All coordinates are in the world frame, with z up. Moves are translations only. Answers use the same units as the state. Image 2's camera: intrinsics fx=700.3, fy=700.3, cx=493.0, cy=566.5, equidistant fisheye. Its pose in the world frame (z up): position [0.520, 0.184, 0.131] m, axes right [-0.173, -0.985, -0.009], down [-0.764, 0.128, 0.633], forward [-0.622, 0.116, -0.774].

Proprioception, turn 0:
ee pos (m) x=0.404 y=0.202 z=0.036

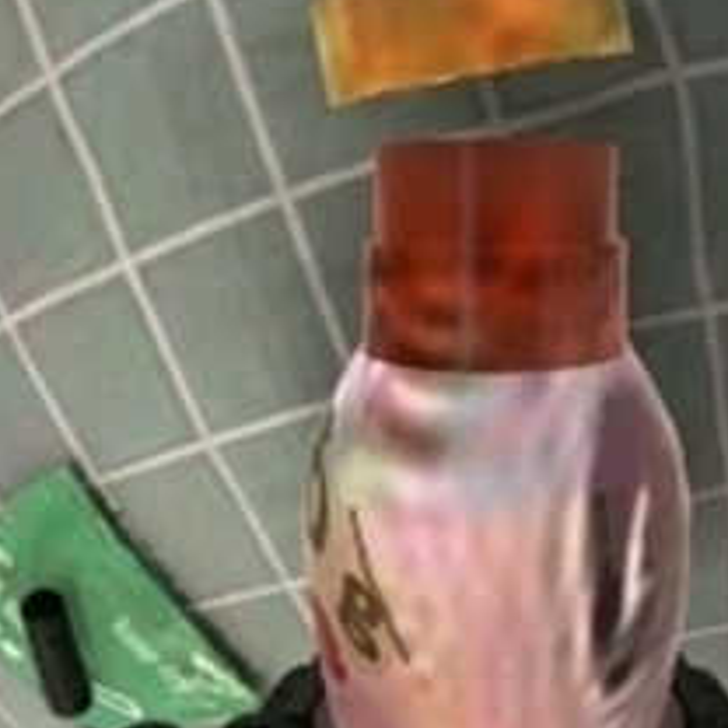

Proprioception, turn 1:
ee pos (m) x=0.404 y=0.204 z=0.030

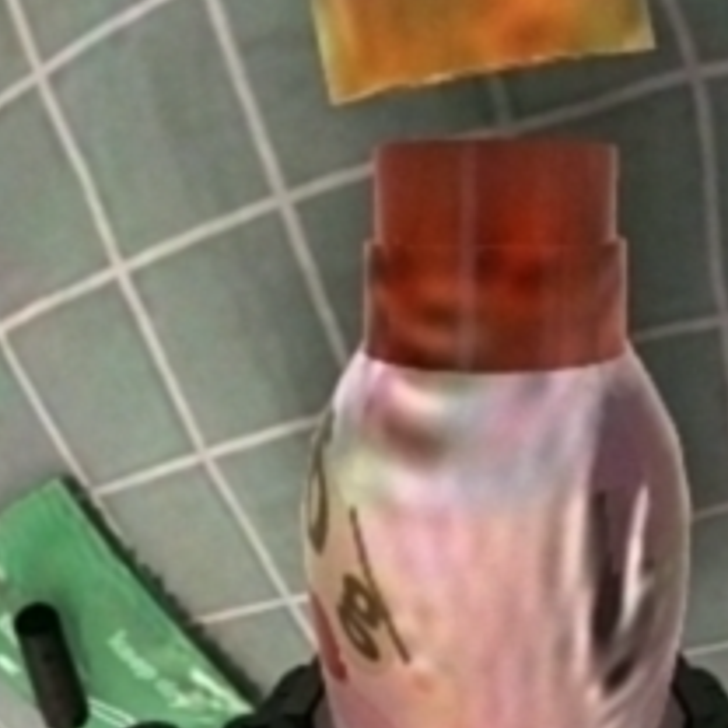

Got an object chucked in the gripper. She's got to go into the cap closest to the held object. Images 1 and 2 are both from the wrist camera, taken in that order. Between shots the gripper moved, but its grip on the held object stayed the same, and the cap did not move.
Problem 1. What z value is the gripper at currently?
0.030 m
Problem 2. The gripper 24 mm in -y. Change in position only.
x=0.000 y=-0.024 z=0.000
